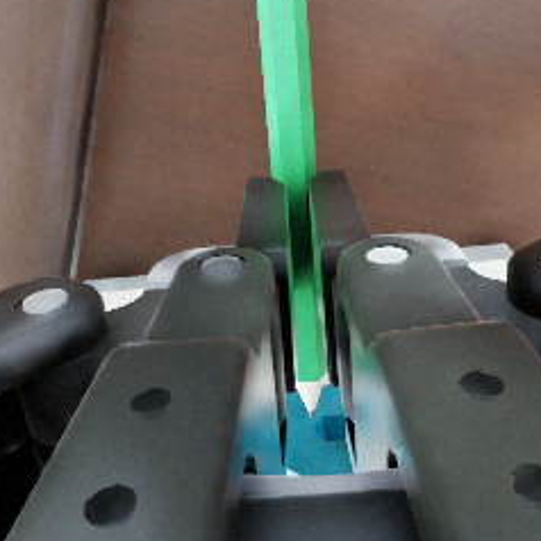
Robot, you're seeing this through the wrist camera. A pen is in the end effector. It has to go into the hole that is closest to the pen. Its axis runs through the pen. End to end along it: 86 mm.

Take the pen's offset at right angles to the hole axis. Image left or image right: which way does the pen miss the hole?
Image left
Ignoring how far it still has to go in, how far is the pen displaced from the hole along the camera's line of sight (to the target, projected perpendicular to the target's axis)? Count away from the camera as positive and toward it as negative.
-5.1 mm
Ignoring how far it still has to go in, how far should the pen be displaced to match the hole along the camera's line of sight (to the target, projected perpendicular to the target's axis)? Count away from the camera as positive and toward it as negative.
+5.1 mm
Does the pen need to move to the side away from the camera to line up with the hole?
Yes
